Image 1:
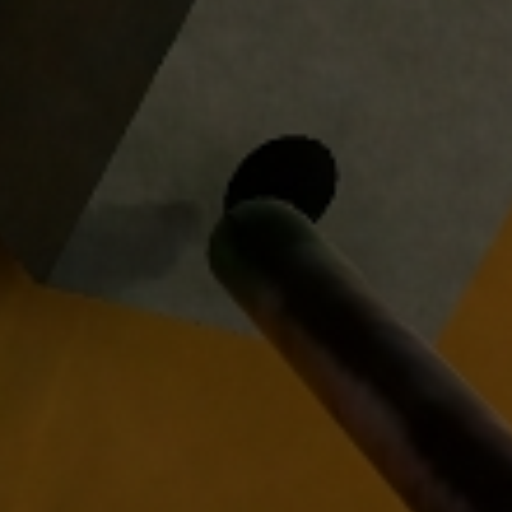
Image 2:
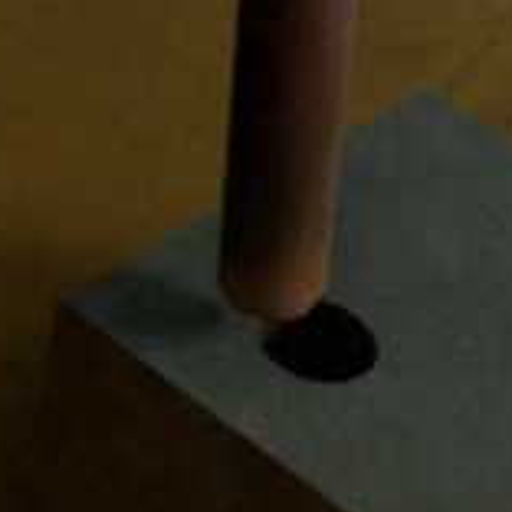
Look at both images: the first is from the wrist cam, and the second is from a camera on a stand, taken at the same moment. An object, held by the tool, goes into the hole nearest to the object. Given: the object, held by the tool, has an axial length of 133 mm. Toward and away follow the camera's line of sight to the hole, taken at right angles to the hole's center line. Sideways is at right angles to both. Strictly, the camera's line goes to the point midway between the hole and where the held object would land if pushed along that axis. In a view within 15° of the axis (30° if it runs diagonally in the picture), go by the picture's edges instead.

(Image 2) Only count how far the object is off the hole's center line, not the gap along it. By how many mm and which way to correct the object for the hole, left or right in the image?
4.8 mm right
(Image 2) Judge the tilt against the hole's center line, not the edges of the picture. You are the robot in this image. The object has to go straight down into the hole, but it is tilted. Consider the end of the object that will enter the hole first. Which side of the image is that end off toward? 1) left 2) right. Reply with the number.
2
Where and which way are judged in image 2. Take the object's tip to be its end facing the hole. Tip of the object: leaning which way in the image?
Right
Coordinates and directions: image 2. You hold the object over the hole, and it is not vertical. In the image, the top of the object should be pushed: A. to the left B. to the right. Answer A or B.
B
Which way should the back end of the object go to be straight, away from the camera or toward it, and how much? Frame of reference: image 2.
Toward the camera, 10.9 degrees.
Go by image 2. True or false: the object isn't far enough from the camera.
True
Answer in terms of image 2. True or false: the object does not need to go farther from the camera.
False
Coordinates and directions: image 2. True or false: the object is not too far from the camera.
True
